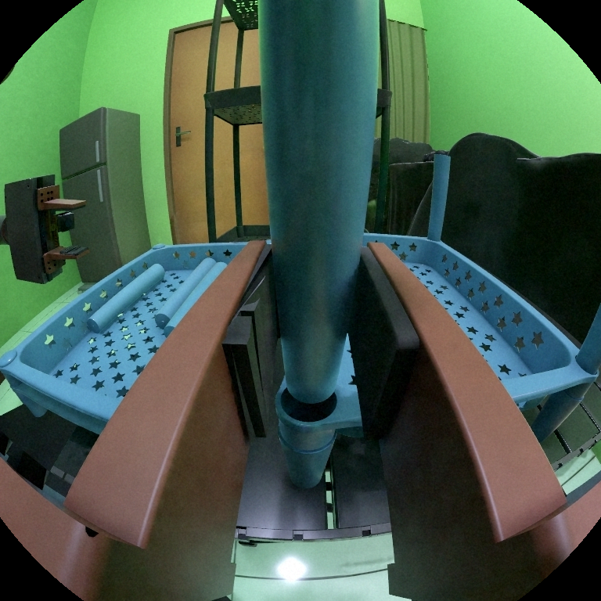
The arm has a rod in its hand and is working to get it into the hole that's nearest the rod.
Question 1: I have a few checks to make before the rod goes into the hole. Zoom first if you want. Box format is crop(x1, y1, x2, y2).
crop(170, 210, 460, 500)
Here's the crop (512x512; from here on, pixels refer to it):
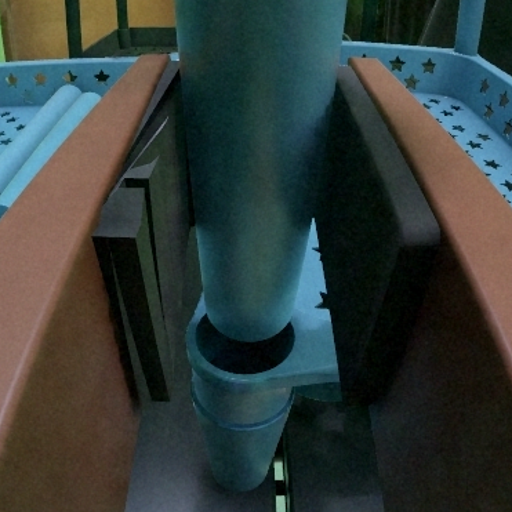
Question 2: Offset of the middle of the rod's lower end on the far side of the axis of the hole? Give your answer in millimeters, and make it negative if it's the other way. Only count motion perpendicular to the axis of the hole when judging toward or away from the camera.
5.1
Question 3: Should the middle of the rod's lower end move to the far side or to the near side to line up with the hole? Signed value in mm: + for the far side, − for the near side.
-5.1
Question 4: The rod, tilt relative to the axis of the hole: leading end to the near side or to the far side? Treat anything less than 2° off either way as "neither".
far side
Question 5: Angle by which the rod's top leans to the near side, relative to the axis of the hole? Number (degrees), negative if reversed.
10.9
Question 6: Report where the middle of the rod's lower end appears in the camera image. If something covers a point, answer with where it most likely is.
(249, 306)
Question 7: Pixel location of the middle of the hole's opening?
(245, 334)
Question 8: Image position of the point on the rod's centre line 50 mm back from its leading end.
(258, 82)
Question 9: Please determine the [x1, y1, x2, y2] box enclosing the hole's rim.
[195, 299, 294, 373]
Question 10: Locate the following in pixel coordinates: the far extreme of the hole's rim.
(246, 299)
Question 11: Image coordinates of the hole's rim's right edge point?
(294, 335)
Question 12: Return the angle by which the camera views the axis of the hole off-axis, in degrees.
40.2°
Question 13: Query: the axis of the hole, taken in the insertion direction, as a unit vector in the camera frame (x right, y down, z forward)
[0.00, 0.89, 0.47]
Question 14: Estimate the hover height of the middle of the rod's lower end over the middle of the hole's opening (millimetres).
2.7 mm
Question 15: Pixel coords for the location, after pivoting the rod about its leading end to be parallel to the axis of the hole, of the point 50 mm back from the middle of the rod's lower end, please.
(257, 56)
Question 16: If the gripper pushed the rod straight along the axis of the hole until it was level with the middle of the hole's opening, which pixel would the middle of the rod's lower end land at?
(249, 315)
